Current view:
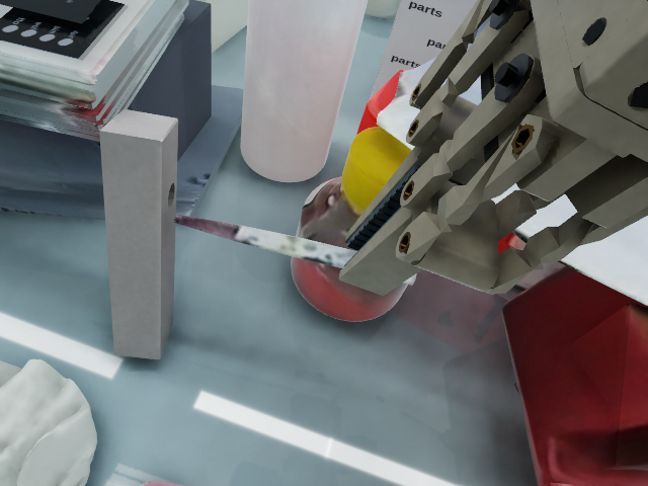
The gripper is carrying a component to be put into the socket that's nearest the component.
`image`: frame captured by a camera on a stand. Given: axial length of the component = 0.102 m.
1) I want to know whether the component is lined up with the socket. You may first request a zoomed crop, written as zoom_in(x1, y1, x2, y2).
zoom_in(140, 150, 260, 270)
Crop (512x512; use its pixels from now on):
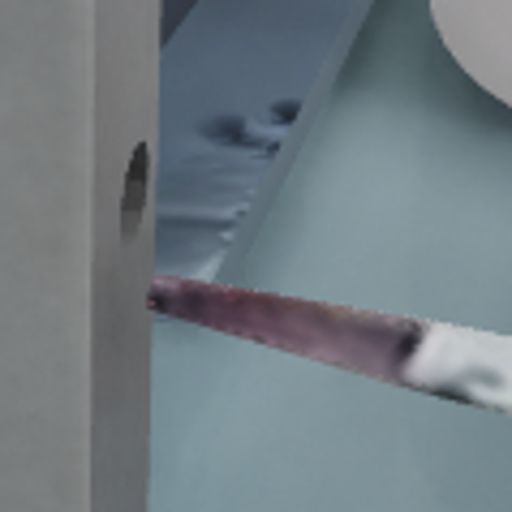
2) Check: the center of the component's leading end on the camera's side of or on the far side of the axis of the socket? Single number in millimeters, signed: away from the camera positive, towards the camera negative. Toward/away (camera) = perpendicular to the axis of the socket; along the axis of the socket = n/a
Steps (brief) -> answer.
Leading end at (153,291), socket at (134,195)
Gap along the axis ≈ 3.5 mm
Pushed straight in, it lands at (116,286)
Its miss has a component of 5.5 px towards the camera
Scale that way ≈ 2.19 px/mm
Offset = 5.5 / 2.19 = 2.5 mm
=> -2.5
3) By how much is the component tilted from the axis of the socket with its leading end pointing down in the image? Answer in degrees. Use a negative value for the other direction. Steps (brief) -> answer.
Leading end at (153,291)
30 mm back along its center line: (458,364)
If it were straight, that would be at (464,337)
The difference has a component of 26.8 px down in the image
At about 10.2 px/mm, that's 26.8 / 10.2 = 2.6 mm
Its rear end leans asin(2.6 / 30) = 5° that way, so its leading end points up in the image
=> -5
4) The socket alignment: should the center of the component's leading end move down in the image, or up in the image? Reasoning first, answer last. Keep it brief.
Leading end at (153,291), socket at (134,195)
Gap along the axis ≈ 3.5 mm
Pushed straight in, it lands at (116,286)
Its miss has a component of 92.0 px down in the image
Scale that way ≈ 10.32 px/mm
Offset = 92.0 / 10.32 = 8.9 mm
=> up
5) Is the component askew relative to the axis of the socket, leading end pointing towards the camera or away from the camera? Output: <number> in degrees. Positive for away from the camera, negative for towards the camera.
4
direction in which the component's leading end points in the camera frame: [-0.97, -0.23, -0.05]
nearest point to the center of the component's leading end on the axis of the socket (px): (171,201)
